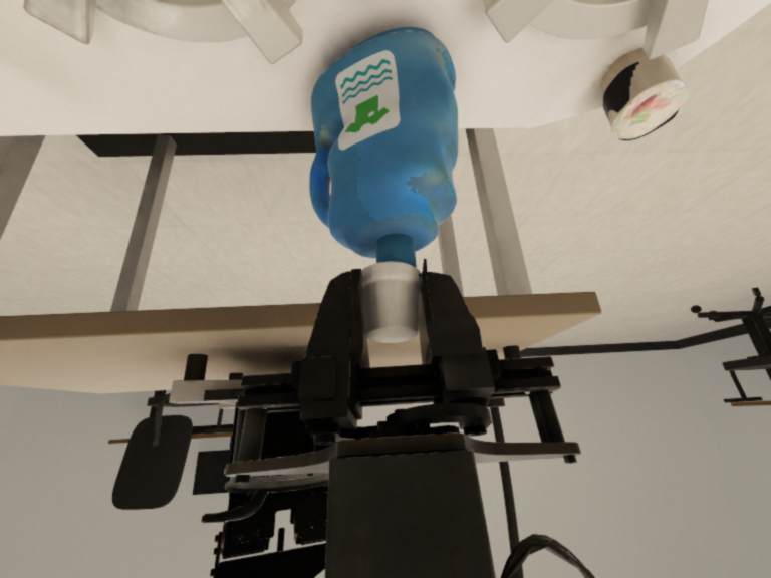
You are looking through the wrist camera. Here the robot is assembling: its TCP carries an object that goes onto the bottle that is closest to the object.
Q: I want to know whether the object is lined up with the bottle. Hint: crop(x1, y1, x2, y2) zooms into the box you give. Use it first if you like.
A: crop(330, 230, 470, 370)
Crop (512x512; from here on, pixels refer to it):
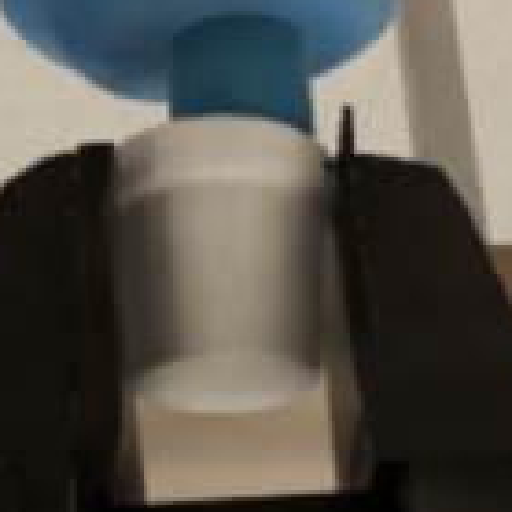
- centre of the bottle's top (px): [244, 150]
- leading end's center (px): [216, 172]
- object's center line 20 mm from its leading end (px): [224, 348]
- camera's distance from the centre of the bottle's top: 12.6 cm
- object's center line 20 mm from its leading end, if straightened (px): [228, 353]
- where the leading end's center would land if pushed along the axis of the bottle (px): [215, 158]
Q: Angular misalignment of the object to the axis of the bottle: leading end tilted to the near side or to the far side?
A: far side
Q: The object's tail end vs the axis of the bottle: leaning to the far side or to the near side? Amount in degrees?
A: near side, 5°
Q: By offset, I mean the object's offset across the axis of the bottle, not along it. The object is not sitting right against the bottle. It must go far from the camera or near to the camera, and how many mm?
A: Near to the camera, by 1.5 mm.
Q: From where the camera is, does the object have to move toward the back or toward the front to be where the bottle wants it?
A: front
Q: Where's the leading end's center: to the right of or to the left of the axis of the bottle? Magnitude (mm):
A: left, 3.1 mm
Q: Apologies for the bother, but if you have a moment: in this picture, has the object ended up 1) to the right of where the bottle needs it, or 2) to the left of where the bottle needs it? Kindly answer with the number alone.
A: 2
